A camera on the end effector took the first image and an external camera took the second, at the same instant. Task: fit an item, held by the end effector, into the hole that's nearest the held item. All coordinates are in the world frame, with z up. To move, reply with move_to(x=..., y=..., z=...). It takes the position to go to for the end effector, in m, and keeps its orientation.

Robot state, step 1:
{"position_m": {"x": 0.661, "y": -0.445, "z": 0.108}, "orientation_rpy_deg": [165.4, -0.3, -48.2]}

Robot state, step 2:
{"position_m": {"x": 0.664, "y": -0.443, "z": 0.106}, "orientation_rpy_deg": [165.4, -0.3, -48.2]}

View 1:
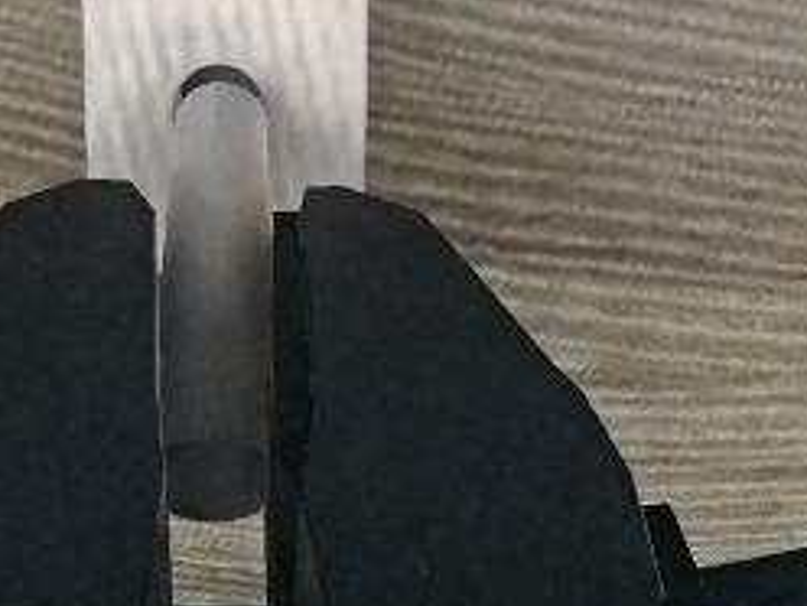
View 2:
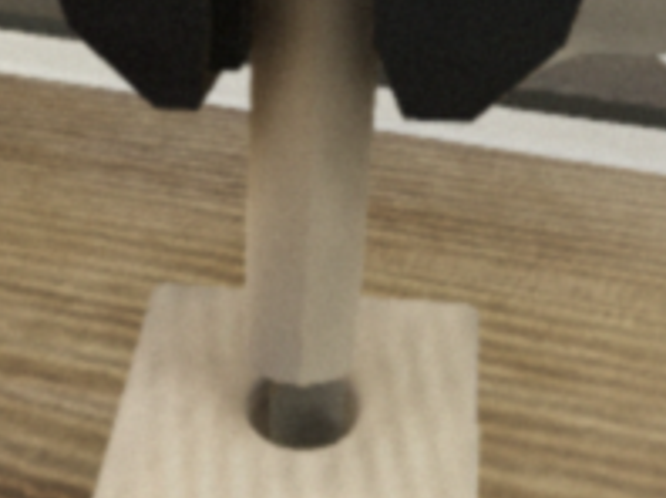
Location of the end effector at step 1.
{"x": 0.661, "y": -0.445, "z": 0.108}
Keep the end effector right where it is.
move_to(x=0.664, y=-0.443, z=0.106)
